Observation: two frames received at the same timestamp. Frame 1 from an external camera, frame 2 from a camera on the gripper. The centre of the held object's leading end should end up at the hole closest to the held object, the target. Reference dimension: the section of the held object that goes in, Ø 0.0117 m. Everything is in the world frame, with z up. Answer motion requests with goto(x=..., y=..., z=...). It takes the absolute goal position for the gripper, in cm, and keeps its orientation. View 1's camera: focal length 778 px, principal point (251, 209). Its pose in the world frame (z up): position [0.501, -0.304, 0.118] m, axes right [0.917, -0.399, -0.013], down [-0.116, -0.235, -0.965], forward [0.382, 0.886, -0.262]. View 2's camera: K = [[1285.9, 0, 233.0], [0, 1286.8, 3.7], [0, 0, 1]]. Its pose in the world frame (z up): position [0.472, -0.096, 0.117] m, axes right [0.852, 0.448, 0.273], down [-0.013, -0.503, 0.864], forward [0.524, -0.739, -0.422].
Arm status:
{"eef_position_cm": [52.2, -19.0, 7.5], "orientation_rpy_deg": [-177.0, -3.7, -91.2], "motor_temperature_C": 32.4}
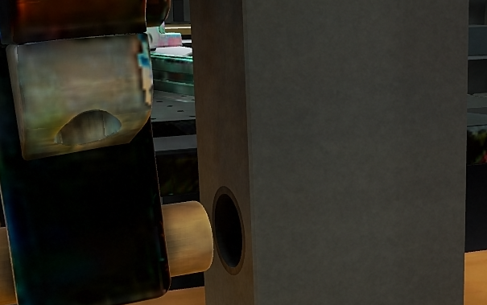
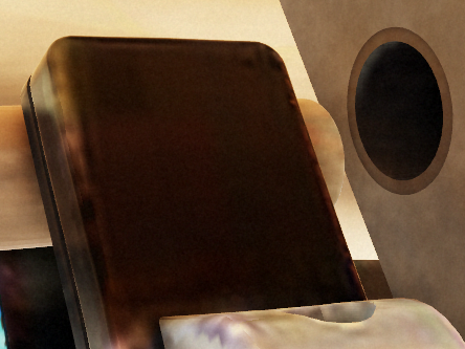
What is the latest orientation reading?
[-177.0, -3.7, -91.2]
